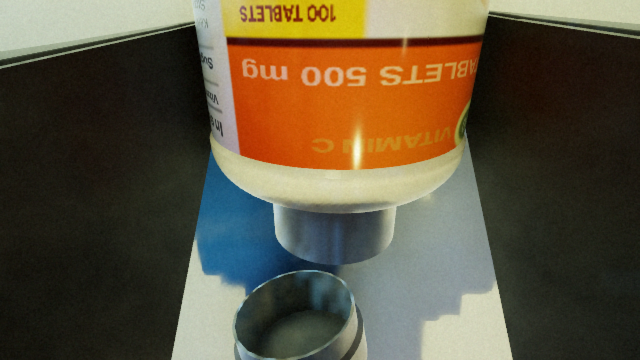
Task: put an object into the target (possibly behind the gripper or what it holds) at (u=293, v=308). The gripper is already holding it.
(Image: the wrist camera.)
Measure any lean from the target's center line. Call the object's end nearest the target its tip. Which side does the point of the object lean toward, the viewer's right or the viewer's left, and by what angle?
The viewer's left, 9°

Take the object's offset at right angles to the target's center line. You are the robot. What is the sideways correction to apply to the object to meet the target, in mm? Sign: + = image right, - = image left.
-16.1 mm

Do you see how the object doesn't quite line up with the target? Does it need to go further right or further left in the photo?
It needs to go further left.

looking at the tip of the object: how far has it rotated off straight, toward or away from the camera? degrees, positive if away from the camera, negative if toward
+7°

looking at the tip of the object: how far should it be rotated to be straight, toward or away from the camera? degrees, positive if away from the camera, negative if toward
-7°

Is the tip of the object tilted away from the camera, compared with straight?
Yes
